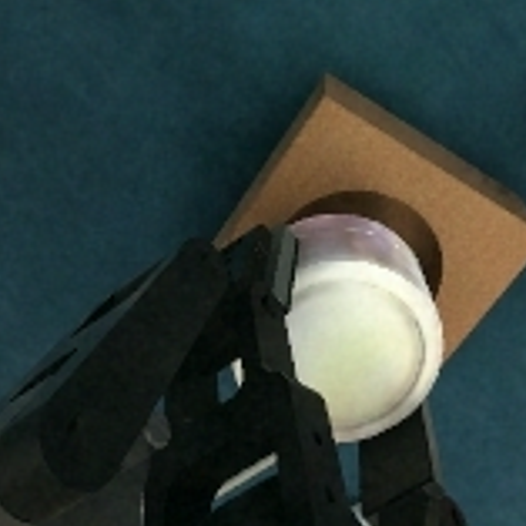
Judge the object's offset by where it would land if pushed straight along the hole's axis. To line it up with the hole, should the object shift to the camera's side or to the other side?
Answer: the camera's side

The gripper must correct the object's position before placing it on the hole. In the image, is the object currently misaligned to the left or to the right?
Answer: To the left

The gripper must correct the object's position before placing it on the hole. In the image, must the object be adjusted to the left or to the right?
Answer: To the right

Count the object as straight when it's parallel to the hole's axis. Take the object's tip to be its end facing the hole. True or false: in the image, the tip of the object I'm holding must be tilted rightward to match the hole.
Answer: True
